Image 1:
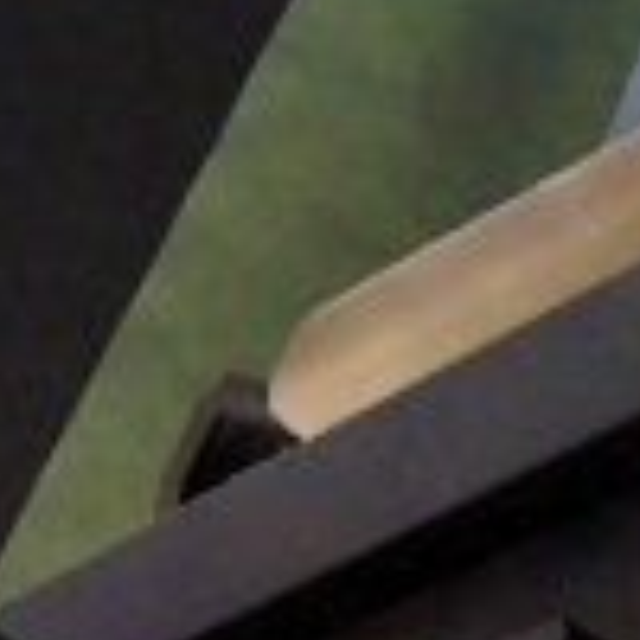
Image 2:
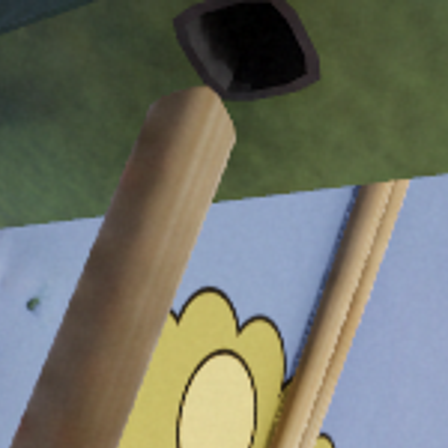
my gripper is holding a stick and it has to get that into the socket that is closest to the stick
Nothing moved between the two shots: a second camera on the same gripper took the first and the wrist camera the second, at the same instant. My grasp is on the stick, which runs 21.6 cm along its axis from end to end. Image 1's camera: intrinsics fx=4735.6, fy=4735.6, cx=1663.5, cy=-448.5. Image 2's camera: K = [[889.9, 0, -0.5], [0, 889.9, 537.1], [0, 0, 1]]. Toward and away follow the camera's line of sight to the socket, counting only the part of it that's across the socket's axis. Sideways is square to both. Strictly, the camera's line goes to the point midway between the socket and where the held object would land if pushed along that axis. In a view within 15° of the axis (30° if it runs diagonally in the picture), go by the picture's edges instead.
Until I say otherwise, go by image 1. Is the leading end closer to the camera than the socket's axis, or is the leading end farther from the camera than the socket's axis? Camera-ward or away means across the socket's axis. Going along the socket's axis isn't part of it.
Farther

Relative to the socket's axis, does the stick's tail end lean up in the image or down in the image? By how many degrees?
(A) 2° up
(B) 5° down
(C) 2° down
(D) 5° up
B

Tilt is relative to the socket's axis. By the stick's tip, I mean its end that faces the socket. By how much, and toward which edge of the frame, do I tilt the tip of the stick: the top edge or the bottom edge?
5° toward the bottom edge

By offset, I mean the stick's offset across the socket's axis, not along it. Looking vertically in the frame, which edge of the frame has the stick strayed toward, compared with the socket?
The top edge

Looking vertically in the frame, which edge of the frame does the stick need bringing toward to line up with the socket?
The bottom edge
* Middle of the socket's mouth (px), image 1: [275, 498]
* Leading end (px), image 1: [328, 392]
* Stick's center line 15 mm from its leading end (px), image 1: [491, 305]
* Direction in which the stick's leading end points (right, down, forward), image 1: [-0.67, 0.38, 0.64]
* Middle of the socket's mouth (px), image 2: [246, 49]
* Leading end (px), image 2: [196, 113]
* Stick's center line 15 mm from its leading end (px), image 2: [139, 257]
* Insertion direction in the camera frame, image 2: [0.37, -0.92, 0.15]
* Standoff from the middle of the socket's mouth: 4.6 mm
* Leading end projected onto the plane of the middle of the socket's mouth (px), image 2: [215, 67]
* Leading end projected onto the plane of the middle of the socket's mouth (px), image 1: [284, 427]

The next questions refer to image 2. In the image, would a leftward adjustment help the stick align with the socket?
No

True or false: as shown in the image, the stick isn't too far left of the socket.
False
